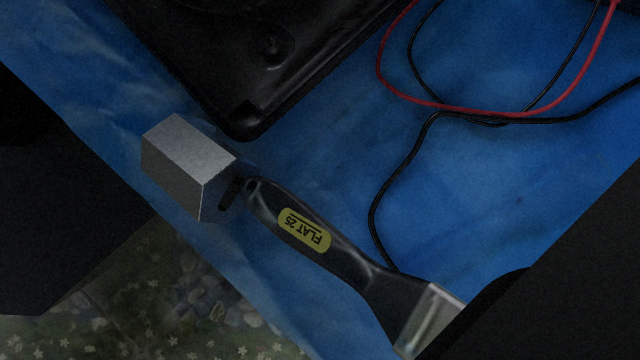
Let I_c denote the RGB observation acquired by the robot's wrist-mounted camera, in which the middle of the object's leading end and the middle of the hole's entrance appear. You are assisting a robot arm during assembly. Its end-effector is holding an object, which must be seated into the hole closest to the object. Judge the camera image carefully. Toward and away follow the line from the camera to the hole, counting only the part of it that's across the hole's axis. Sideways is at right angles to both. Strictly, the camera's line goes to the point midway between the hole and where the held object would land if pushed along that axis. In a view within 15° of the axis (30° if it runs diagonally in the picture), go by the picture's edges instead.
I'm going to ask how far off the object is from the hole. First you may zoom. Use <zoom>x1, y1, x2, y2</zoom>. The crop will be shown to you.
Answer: <zoom>170, 80, 380, 290</zoom>
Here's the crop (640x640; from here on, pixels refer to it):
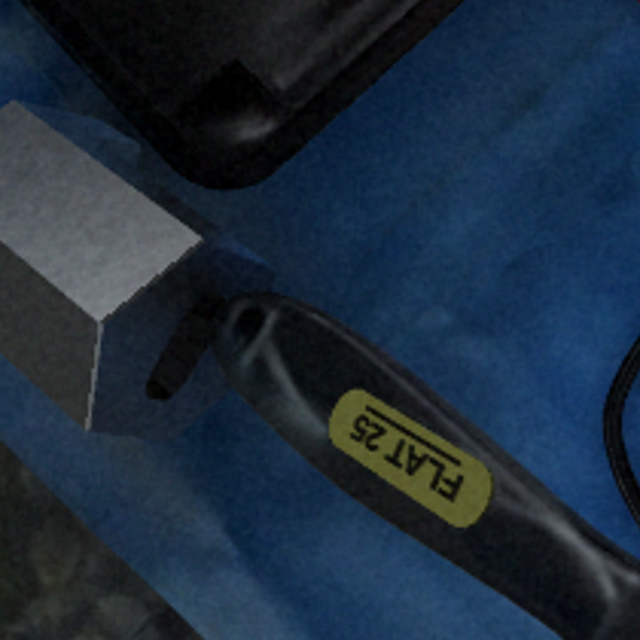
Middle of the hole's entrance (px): [186, 347]
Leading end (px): [224, 314]
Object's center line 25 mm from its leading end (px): [303, 374]
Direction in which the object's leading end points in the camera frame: [-0.64, -0.38, 0.67]
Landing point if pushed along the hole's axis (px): [219, 310]
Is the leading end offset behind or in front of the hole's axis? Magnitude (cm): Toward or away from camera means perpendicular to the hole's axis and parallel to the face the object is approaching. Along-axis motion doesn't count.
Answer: Behind, 0.06 cm
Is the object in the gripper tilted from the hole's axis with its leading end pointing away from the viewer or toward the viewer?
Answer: Away
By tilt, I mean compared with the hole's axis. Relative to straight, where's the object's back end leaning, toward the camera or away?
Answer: It's leaning toward the camera.
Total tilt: 15 degrees
